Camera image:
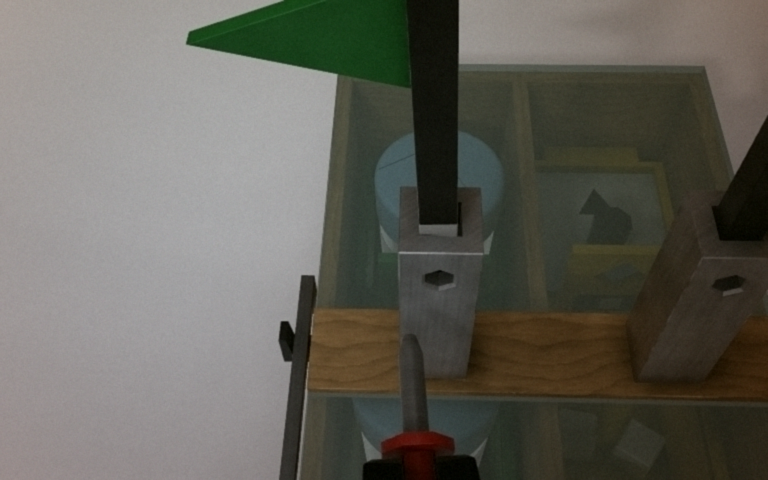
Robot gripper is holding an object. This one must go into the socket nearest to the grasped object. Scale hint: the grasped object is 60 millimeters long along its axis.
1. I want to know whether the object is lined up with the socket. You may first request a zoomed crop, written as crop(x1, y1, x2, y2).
crop(280, 230, 530, 480)
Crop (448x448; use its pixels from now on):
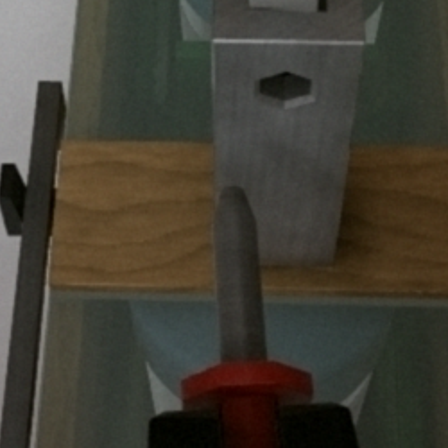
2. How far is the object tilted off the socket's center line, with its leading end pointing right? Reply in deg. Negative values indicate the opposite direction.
-4.6
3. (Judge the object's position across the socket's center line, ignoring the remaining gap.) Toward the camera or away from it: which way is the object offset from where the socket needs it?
Away
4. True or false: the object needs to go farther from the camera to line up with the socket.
False
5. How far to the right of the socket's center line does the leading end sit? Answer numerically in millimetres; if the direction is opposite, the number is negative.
-7
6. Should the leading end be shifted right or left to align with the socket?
Right
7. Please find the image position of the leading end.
(231, 190)
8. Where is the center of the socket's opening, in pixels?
(285, 90)
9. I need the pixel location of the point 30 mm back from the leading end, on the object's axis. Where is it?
(247, 408)
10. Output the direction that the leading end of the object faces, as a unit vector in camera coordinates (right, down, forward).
[-0.05, -0.83, 0.56]
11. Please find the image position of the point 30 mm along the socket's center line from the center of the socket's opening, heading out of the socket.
(286, 294)
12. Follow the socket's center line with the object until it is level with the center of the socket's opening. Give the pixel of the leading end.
(233, 108)
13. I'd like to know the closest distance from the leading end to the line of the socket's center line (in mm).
9 mm
